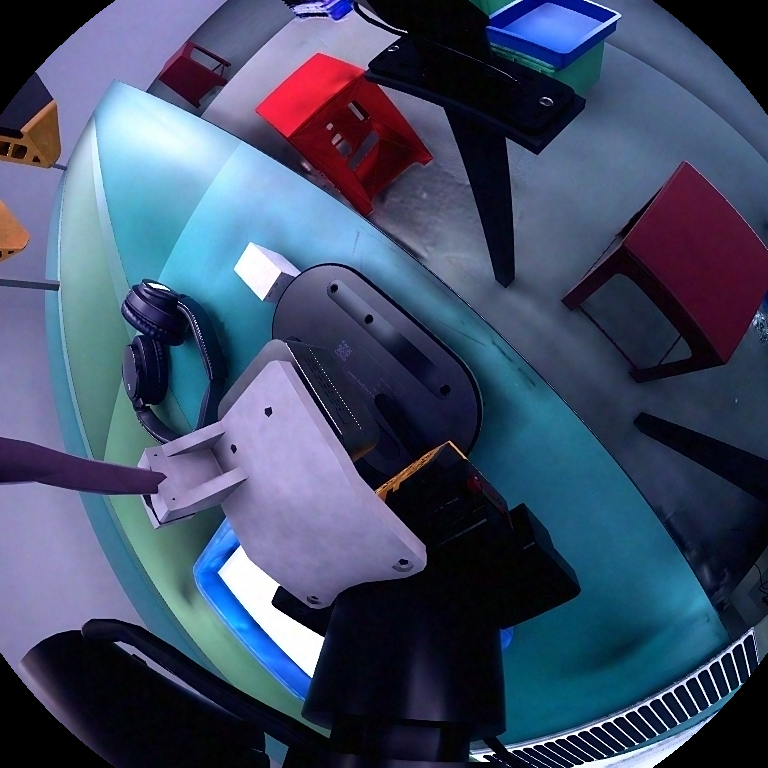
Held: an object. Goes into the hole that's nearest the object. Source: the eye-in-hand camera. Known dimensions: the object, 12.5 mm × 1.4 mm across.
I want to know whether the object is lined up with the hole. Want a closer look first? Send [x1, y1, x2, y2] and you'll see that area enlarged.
[180, 220, 460, 500]
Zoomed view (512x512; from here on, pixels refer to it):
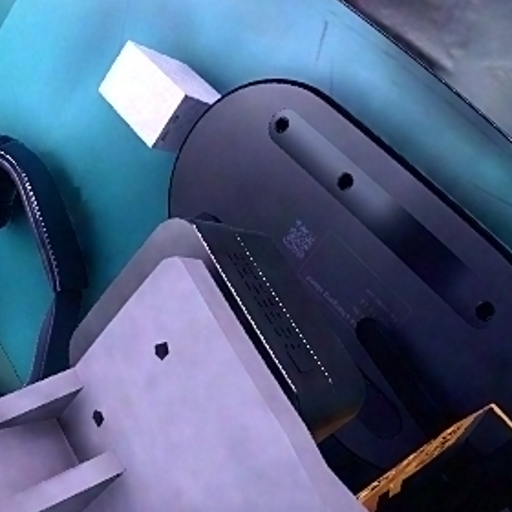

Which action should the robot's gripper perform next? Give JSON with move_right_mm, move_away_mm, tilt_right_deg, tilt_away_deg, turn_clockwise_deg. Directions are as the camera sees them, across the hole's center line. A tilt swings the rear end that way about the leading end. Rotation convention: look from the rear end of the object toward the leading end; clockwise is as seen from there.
{"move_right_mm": -0.5, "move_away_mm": 0.2, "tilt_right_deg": 9, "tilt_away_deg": -3, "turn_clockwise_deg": 28}

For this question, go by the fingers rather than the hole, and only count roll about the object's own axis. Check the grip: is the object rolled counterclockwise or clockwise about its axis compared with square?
Counterclockwise

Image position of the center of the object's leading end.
(359, 320)

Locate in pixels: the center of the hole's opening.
(169, 128)

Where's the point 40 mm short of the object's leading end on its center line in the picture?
(429, 418)

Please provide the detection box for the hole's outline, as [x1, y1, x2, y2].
[159, 115, 179, 142]

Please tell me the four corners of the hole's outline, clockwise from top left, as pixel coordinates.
(176, 115), (179, 116), (163, 142), (159, 141)

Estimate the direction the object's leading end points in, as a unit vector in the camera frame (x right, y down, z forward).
[-0.57, -0.79, 0.22]

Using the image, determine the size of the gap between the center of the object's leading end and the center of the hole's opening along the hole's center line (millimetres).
116 mm

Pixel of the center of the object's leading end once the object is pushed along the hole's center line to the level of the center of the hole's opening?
(170, 127)
